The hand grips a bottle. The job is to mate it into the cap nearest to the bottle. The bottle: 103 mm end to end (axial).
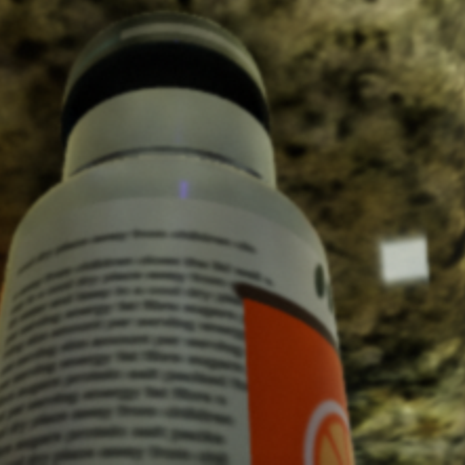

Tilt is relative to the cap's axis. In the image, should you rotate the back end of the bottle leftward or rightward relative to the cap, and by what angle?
Rightward, 3°
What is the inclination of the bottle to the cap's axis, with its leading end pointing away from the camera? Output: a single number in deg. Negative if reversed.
-16
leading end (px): (168, 159)
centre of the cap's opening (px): (164, 135)
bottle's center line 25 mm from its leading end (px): (165, 281)
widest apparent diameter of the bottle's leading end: 206 px
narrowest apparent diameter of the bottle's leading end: 131 px
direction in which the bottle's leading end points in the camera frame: [0.07, -0.71, 0.70]
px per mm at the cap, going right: 5.3
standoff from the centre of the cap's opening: 8.2 mm
